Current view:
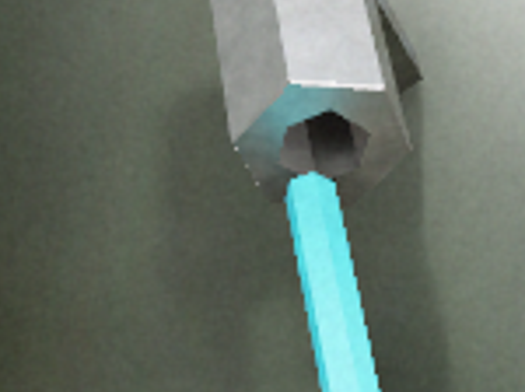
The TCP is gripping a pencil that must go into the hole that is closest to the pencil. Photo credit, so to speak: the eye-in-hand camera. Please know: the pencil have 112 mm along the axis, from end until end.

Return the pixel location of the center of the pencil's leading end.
[310, 191]

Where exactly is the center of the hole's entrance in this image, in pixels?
[323, 147]

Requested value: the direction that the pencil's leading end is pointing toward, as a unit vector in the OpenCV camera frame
[-0.19, -0.83, 0.53]

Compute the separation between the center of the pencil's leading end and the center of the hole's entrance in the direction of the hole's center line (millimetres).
3.4 mm

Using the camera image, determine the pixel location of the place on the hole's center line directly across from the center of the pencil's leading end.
[327, 165]

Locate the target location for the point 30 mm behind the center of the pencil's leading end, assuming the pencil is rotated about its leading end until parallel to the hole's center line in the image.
[341, 360]

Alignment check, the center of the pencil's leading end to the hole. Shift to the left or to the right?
right

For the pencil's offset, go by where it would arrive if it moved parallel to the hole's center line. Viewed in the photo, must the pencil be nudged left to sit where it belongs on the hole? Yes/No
No

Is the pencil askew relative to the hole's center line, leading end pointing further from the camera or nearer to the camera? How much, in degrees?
further, 1°

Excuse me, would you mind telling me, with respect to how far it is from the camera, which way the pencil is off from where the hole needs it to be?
Too far from the camera

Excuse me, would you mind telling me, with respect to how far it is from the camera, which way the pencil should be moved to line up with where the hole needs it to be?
Nearer the camera
